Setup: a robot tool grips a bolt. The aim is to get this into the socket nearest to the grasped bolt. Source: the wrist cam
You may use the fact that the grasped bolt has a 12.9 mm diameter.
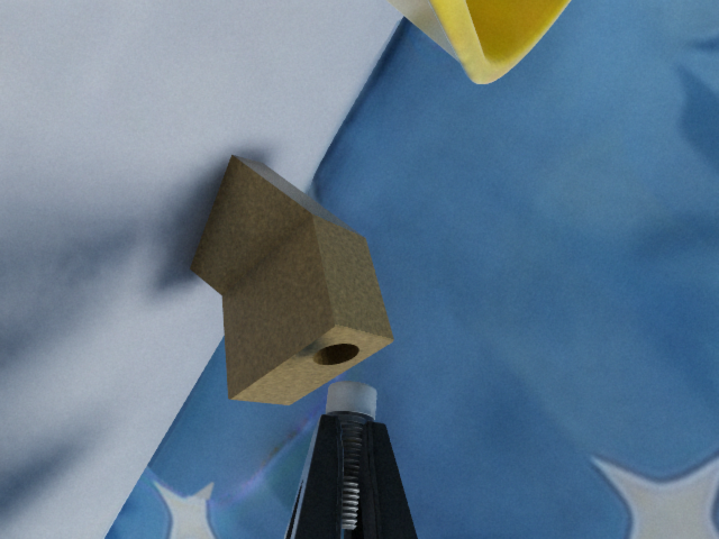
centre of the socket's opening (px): (336, 354)
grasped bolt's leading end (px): (352, 387)
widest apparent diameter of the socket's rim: 48 px
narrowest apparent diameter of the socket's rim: 19 px
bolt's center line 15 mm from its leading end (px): (347, 446)
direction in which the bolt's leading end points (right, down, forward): [0.09, -0.86, 0.51]
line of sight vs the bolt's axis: 74 deg
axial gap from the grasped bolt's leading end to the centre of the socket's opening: 13.3 mm
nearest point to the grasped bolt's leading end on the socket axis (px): (344, 398)
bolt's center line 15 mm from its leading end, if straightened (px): (365, 444)
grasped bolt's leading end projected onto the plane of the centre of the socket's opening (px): (343, 343)
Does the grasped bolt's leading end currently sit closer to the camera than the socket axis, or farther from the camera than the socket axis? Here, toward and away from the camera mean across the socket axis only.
closer
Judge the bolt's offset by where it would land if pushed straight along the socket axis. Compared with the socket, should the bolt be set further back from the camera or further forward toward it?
Further back
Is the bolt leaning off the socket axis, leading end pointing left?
no
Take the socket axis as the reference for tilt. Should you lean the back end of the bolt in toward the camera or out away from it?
toward
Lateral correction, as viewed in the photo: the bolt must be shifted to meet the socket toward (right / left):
Left
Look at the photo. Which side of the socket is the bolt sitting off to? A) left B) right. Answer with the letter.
B
